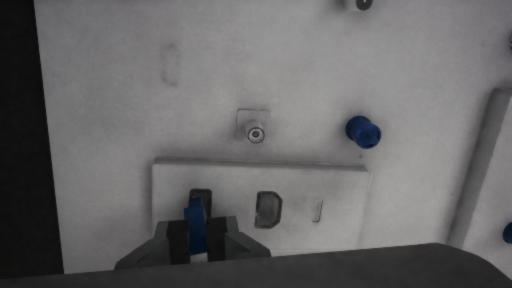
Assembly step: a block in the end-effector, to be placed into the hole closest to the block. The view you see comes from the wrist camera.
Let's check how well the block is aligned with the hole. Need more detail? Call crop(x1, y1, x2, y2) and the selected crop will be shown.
crop(150, 180, 250, 280)
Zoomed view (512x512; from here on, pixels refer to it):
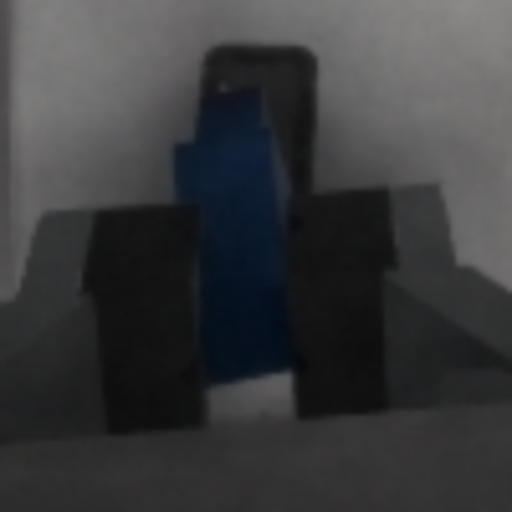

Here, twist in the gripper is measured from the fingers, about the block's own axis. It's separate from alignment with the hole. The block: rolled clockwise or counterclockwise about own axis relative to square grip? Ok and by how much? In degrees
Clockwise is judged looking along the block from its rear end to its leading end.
counterclockwise, 10°

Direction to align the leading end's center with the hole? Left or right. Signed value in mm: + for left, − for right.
-0.5

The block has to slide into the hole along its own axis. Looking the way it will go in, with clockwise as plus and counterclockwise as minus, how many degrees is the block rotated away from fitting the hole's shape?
-15°

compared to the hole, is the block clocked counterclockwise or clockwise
counterclockwise

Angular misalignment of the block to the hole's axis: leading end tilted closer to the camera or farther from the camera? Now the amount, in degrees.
closer, 5°

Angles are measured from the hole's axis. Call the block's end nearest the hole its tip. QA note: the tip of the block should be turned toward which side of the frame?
Right
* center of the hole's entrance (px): [256, 148]
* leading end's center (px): [250, 161]
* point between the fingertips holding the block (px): [251, 255]
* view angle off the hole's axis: 30°
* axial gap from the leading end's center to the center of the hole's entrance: 2.4 mm
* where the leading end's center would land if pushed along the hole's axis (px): [251, 149]
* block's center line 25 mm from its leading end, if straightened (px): [239, 302]
